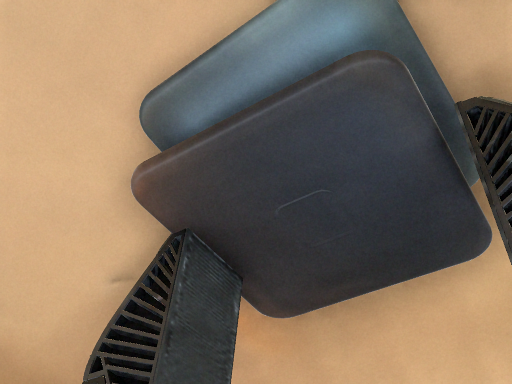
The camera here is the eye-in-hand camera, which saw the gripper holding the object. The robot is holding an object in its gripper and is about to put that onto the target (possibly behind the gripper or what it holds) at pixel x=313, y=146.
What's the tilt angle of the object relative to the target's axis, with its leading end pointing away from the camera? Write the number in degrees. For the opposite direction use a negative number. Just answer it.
-11.1

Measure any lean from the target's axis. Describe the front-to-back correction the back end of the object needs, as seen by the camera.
Leaning toward the camera

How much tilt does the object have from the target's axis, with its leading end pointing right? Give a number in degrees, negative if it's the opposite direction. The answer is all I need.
0.7

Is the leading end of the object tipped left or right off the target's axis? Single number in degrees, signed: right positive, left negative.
0.7

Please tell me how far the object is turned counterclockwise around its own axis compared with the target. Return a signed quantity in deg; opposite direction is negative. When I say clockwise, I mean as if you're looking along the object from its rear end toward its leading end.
-3.2

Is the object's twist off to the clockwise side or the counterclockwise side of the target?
clockwise

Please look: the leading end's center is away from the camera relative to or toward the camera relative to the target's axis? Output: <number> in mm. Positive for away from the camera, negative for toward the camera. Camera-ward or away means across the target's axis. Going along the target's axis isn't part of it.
11.9

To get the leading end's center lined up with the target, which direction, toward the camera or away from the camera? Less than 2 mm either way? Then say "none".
toward

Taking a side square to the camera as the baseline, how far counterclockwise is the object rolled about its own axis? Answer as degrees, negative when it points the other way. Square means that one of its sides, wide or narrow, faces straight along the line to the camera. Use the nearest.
26.9

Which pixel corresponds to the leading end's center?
(315, 211)

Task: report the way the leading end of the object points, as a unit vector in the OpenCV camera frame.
[0.04, -0.69, 0.72]

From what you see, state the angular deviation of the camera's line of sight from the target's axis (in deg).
28.3

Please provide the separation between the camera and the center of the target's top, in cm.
15.3 cm

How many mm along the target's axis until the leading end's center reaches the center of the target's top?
14.3 mm

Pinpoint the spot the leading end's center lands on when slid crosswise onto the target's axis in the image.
(315, 172)

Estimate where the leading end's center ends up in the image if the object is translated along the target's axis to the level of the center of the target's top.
(313, 182)
